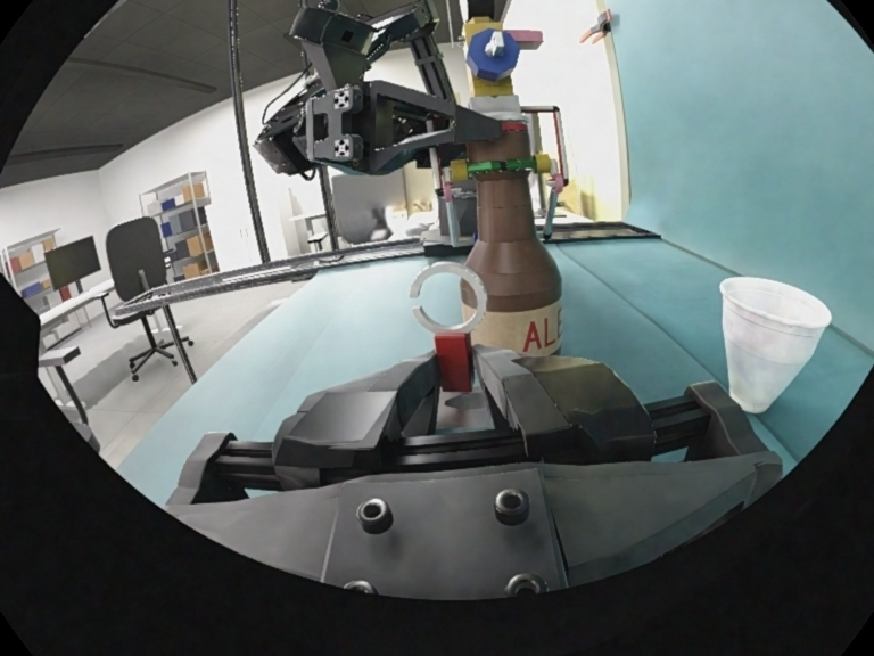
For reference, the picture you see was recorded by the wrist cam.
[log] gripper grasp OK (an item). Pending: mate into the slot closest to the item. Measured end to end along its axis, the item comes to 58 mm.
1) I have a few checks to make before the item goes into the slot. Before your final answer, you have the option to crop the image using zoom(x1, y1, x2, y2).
zoom(380, 180, 640, 440)
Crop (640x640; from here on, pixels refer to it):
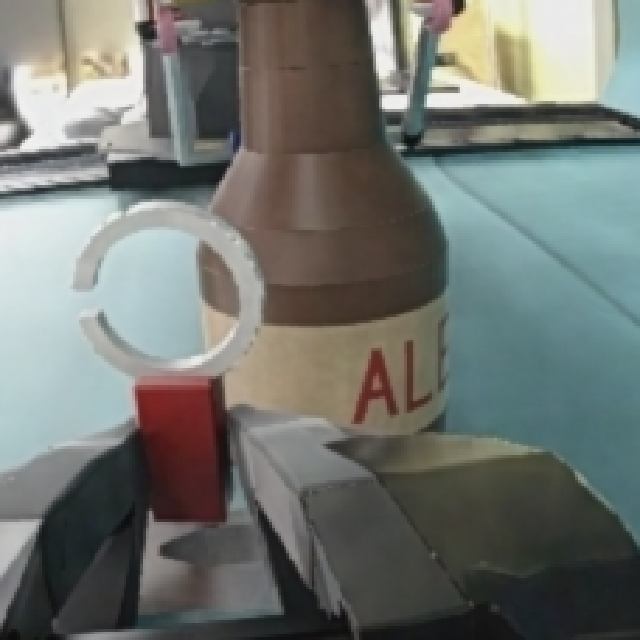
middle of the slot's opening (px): x=240, y=543
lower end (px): x=194, y=509
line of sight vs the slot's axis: 54.2 degrees
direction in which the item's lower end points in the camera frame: [0.13, 0.90, 0.42]
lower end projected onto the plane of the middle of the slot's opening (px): x=195, y=521
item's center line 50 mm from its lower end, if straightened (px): x=163, y=248

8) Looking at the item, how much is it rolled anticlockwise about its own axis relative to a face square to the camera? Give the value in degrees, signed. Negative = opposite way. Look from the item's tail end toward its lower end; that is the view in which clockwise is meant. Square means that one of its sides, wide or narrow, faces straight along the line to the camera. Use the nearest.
-14.2

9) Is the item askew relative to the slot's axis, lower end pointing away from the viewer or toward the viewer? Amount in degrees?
away, 1.4 degrees

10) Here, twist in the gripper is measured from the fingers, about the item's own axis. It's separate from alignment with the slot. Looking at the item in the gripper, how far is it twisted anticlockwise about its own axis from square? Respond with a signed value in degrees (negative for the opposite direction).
-12.1

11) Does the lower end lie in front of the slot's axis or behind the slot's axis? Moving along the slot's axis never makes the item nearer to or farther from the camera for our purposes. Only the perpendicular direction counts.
behind

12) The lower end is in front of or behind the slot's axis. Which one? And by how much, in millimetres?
behind, 8.3 mm
